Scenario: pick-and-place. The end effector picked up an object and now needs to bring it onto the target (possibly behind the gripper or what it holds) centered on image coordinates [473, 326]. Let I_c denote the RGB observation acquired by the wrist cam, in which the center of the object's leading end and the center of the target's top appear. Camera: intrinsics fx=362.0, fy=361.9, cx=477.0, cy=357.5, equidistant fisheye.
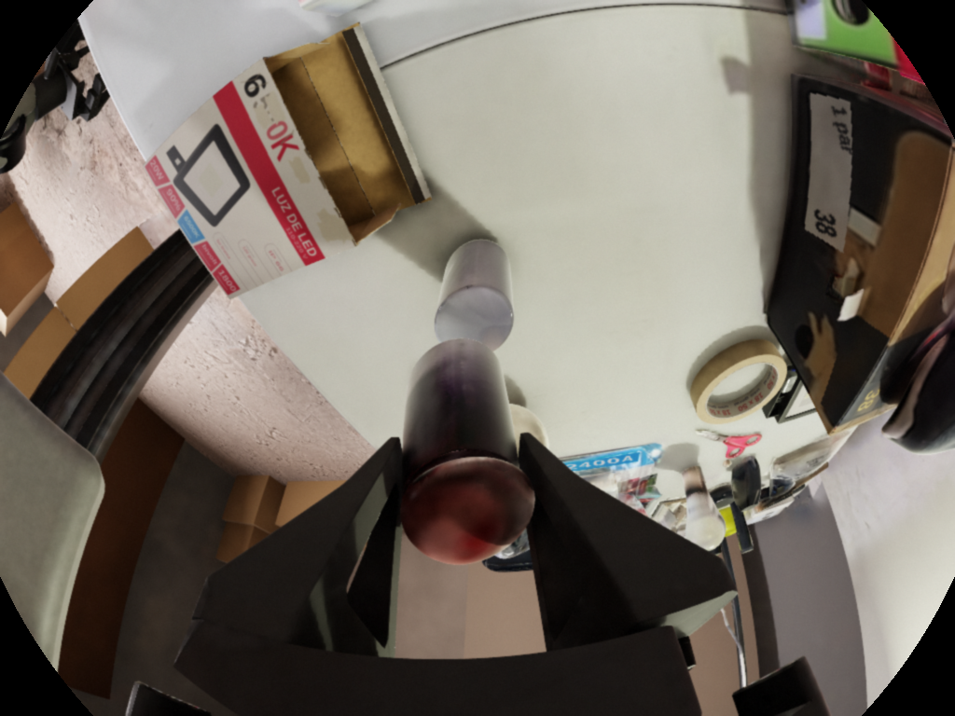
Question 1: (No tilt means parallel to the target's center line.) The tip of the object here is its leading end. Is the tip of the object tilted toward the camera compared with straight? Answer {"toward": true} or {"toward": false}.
{"toward": false}

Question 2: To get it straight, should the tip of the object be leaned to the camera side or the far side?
Lean it 18.1° to the camera side.

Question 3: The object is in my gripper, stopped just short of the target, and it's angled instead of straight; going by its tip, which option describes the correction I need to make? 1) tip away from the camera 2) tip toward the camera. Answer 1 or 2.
2

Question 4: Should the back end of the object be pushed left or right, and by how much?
Left, 5.3°

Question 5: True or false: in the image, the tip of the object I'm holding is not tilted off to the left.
False

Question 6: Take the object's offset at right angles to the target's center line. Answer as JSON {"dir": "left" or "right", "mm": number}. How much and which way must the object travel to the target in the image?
{"dir": "right", "mm": 6.0}

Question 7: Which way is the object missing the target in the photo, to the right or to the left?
It's missing it to the left.
